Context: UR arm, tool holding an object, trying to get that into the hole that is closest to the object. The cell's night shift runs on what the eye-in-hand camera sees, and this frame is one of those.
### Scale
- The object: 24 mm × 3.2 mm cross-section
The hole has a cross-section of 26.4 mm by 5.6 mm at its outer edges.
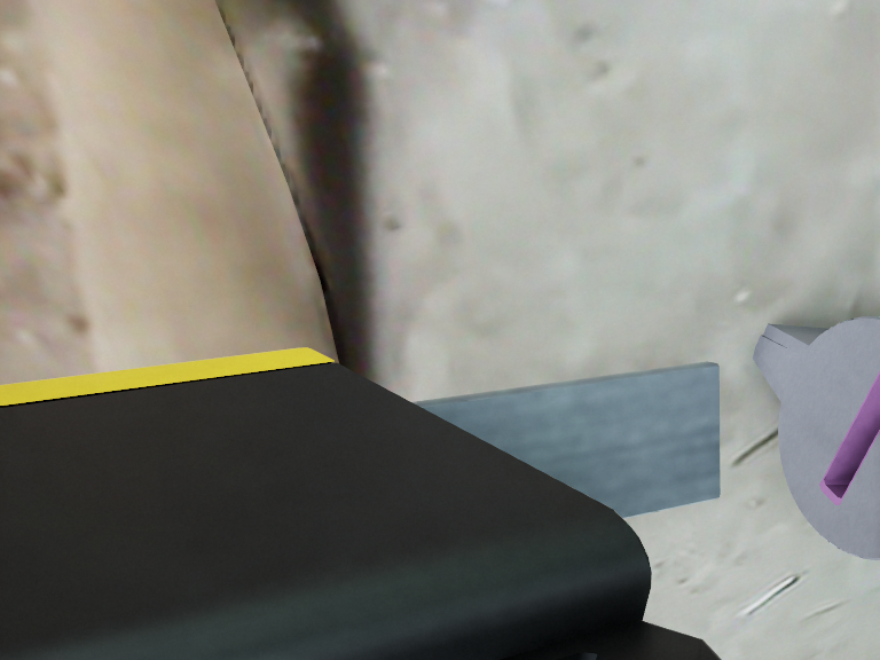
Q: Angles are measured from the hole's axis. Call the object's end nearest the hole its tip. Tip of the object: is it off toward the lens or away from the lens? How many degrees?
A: Away from the lens, 2°

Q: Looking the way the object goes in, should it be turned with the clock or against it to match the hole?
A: With it

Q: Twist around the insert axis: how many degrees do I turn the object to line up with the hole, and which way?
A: 25°, clockwise

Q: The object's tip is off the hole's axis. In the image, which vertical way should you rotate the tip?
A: Down

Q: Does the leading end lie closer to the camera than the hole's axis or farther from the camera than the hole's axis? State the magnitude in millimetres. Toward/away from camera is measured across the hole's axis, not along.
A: 2.6 mm closer

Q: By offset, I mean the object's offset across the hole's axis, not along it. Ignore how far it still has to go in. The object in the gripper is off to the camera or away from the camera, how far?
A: To the camera, 2.6 mm.

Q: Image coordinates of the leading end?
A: (715, 429)

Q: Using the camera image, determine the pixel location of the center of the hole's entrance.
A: (860, 436)

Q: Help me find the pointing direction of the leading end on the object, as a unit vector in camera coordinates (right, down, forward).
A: [0.91, -0.10, 0.40]

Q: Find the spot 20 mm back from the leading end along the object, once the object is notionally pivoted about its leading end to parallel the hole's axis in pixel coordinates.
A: (615, 427)

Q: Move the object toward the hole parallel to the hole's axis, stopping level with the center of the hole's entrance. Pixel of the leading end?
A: (871, 433)
